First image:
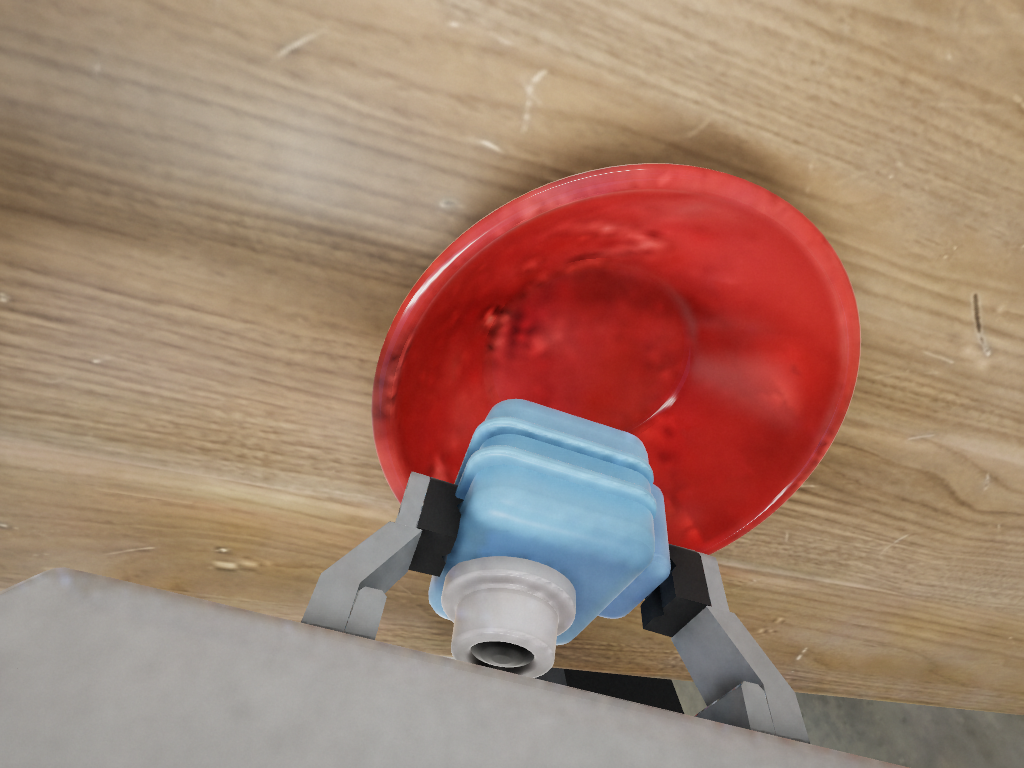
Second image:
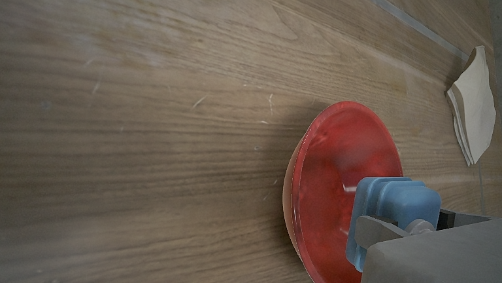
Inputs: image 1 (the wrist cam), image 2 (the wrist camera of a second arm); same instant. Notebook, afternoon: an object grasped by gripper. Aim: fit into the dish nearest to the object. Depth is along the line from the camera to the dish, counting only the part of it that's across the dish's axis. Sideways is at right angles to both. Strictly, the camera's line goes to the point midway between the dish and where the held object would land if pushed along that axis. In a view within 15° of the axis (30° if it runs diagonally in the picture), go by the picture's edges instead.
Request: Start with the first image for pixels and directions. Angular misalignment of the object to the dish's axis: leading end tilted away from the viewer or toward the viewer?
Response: toward
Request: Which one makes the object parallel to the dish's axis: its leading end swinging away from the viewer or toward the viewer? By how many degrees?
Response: away, 7°
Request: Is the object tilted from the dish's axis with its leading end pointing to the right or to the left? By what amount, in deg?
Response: right, 16°
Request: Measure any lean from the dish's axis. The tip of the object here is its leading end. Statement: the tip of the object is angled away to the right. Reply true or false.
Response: true
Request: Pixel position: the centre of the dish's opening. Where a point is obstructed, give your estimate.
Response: (622, 423)
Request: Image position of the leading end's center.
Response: (540, 475)
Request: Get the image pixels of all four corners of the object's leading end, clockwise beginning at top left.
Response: (501, 388), (650, 434), (568, 542), (450, 509)
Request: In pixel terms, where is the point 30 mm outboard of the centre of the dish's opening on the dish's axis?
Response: (651, 481)
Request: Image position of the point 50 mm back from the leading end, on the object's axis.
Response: (524, 648)
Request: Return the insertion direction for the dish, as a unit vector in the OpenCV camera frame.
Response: [-0.11, -0.50, 0.86]
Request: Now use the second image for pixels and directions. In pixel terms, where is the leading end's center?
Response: (369, 216)
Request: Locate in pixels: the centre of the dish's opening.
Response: (361, 197)
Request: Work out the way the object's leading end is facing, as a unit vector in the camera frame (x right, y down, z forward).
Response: [-0.50, -0.17, 0.85]
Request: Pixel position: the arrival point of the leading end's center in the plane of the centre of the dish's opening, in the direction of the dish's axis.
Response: (340, 213)
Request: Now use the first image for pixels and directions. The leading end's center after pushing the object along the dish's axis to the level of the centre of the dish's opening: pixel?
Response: (528, 429)
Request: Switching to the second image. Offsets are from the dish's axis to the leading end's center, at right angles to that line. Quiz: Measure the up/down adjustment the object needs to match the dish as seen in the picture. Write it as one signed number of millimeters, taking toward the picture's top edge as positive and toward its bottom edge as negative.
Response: +13.9 mm
